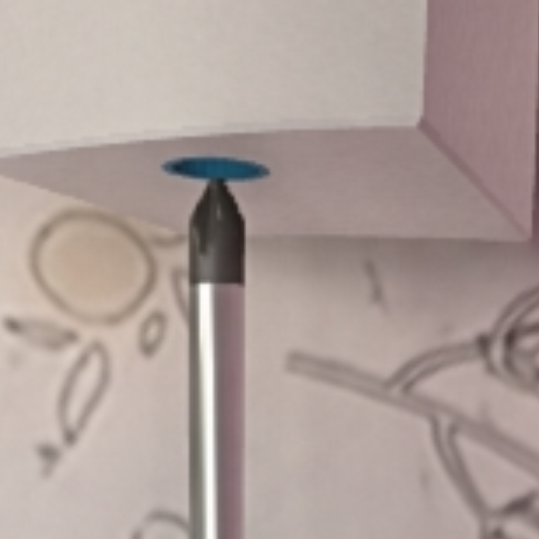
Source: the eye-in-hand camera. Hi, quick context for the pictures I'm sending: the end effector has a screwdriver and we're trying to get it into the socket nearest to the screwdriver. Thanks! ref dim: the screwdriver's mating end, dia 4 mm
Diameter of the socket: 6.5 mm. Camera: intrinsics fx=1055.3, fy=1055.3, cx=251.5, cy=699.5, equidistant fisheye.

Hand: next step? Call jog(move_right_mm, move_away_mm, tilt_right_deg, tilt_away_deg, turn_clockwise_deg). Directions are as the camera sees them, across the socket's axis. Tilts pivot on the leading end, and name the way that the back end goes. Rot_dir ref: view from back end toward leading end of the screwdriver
jog(-0.1, 3.3, -3, -2, 0)

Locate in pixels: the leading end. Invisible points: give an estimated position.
[217, 178]

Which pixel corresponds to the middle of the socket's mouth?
[215, 169]

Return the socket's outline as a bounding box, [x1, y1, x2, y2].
[171, 159, 260, 179]

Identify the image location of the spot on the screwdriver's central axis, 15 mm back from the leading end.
[216, 388]

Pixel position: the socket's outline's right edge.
[260, 172]

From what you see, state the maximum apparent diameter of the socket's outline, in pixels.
89

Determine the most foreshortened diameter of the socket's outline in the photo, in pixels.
20

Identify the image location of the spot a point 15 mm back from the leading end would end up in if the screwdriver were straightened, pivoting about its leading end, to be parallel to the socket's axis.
[203, 388]

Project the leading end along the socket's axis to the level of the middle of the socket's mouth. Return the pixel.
[218, 159]

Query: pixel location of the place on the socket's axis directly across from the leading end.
[214, 188]
